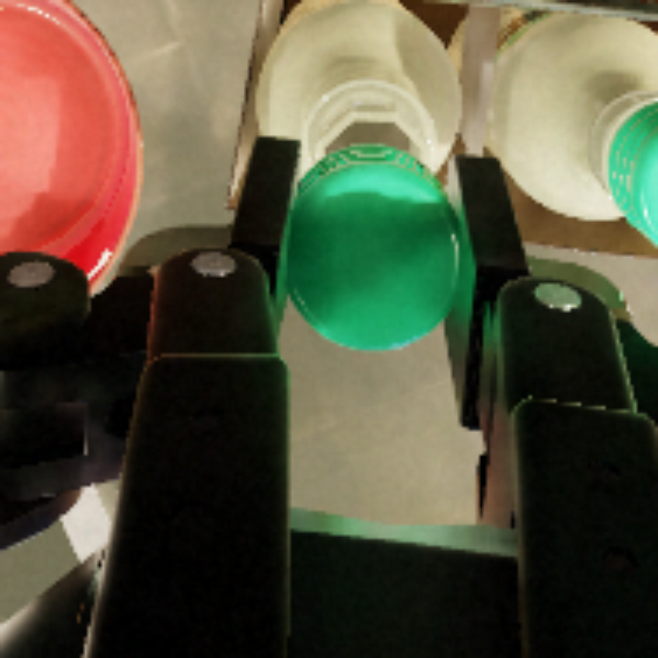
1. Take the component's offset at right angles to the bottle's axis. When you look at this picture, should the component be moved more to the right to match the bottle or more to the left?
right
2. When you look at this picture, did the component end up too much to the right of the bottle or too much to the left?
left
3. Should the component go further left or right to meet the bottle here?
right
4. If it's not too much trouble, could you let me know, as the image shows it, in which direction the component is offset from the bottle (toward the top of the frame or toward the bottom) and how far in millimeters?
Toward the bottom of the frame, 5.8 mm
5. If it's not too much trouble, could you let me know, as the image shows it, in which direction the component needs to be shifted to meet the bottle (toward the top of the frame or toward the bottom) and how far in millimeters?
Toward the top of the frame, 5.8 mm
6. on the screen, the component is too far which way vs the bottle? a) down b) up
a
